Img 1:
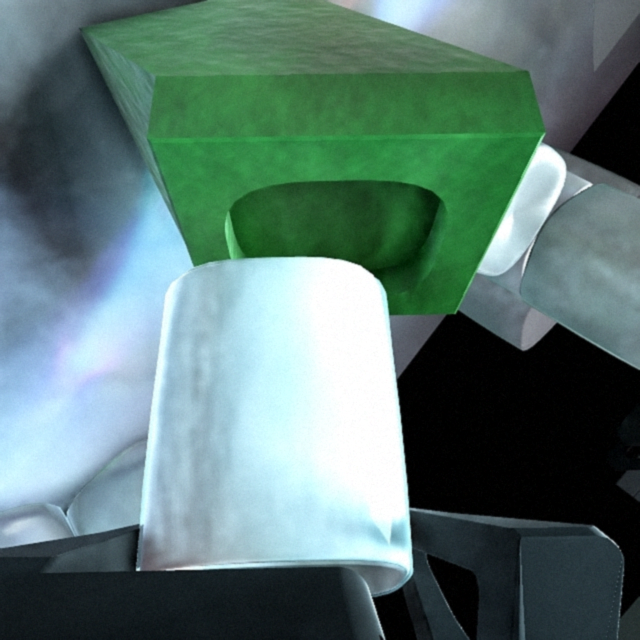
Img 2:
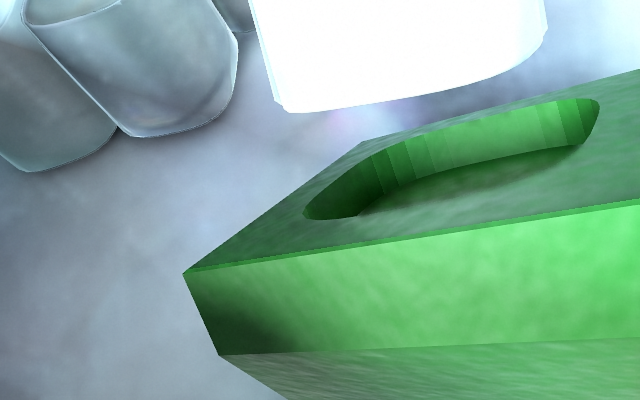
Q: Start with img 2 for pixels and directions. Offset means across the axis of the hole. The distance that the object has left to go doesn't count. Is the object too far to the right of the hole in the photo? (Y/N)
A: N

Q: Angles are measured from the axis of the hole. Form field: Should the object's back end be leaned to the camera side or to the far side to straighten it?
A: The back end should be leaned 3° to the far side.

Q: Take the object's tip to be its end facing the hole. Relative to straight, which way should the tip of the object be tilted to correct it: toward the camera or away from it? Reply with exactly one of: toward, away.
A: toward

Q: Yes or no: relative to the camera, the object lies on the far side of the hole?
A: Yes

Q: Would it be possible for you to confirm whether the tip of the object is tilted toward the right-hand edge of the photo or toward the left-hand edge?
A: It is tilted toward the left-hand edge.

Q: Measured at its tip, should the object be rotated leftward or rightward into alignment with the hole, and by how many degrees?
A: Rightward, 6°

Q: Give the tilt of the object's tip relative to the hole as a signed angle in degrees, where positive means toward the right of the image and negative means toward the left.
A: -6°
